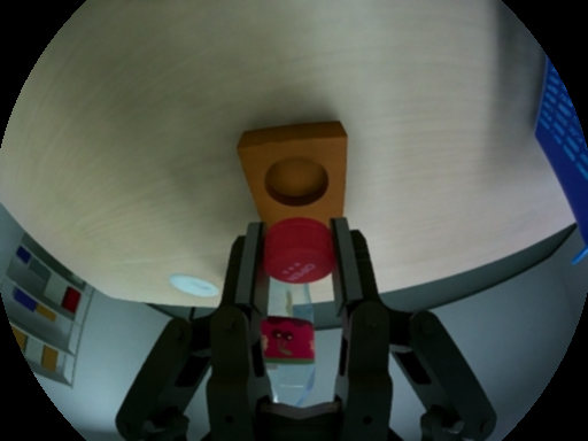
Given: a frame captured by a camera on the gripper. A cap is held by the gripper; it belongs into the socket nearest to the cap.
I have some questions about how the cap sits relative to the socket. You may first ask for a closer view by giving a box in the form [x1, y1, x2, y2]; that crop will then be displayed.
[200, 140, 370, 310]
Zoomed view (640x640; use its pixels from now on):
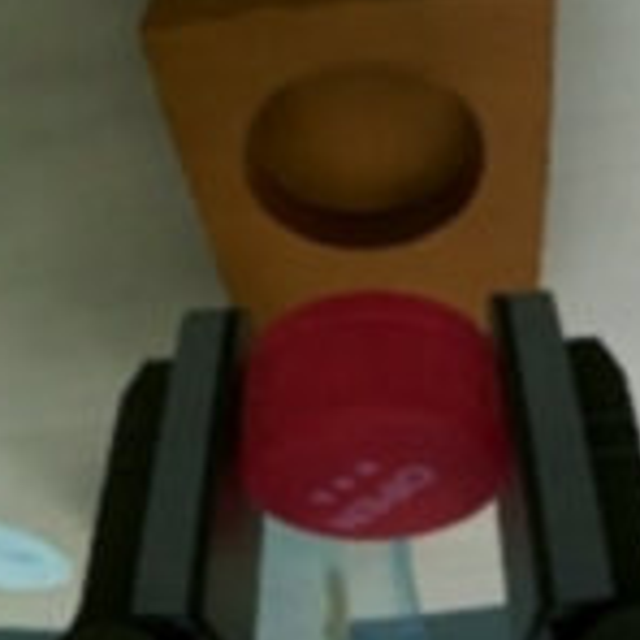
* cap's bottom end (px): (371, 375)
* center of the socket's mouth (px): (364, 164)
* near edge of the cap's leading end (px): (370, 289)
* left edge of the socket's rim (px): (242, 168)
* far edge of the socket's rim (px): (366, 250)
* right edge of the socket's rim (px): (485, 162)
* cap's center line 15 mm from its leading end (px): (373, 490)
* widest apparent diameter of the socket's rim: 244 px
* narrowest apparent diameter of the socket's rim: 189 px
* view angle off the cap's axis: 53°
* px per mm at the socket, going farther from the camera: 5.4
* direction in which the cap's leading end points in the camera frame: [0.00, -0.74, 0.67]
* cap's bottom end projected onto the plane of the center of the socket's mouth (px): (367, 178)
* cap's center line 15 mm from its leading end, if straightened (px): (374, 491)

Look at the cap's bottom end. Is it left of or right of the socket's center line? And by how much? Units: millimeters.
right, 0.4 mm

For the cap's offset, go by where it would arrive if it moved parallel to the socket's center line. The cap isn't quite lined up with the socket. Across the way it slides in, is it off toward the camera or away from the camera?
away

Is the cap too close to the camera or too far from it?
Too far
